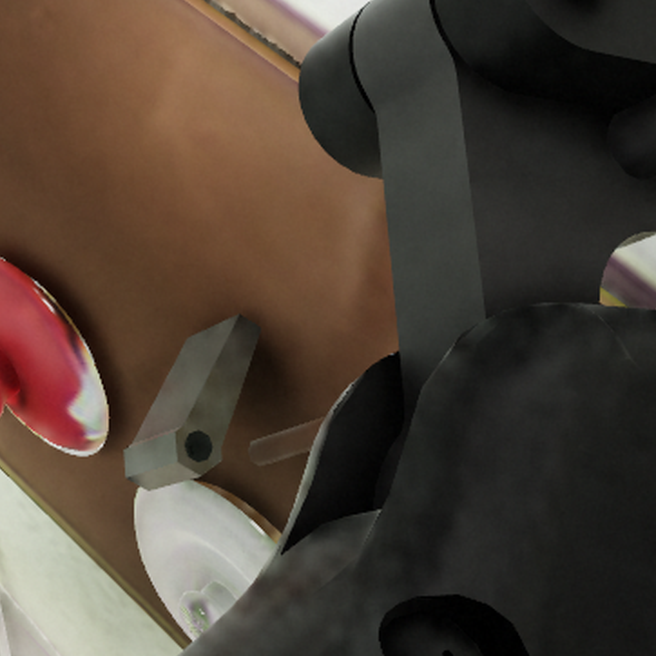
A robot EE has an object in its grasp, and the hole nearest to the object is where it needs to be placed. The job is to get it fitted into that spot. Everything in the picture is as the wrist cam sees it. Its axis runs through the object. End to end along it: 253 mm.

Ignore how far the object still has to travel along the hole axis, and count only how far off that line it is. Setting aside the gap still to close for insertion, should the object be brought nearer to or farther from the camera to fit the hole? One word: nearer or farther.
nearer
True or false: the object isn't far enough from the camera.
False
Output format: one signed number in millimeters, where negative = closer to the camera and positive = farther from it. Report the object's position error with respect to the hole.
5.0
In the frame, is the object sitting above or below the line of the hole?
Below
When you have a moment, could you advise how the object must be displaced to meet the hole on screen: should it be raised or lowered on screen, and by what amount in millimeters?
Raised, 5.6 mm
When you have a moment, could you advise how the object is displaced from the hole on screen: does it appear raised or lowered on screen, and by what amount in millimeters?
Lowered, 5.6 mm
